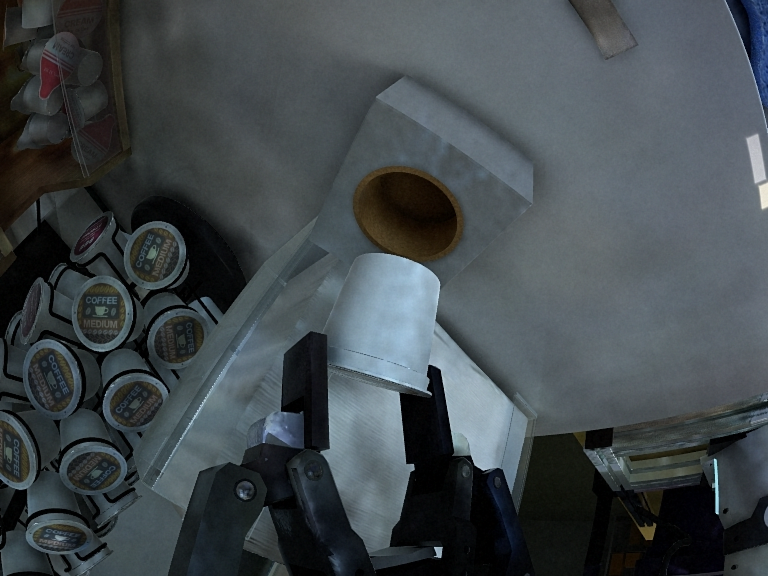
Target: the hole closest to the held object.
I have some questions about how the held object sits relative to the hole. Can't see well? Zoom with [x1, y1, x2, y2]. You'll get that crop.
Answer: [240, 100, 620, 480]
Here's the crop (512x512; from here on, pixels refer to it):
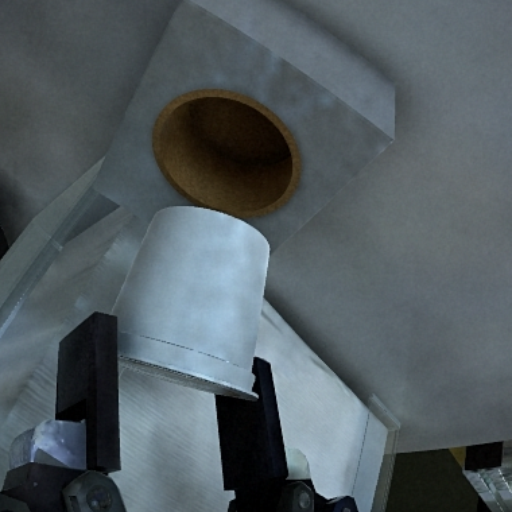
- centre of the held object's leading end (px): [211, 234]
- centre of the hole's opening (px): [223, 158]
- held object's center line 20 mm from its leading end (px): [193, 295]
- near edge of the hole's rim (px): [249, 105]
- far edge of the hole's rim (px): [202, 203]
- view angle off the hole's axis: 39°
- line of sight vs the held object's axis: 69°
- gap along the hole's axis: 17.9 mm
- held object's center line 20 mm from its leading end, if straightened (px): [188, 282]
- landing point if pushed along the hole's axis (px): [228, 197]
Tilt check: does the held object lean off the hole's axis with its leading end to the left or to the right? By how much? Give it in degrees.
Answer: 9° left
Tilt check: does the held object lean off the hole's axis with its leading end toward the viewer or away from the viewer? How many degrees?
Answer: 20° toward
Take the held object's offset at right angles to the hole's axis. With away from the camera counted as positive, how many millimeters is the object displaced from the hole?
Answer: 13.9 mm
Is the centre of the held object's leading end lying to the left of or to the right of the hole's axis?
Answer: right
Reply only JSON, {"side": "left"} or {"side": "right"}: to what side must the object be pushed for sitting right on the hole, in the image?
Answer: {"side": "left"}
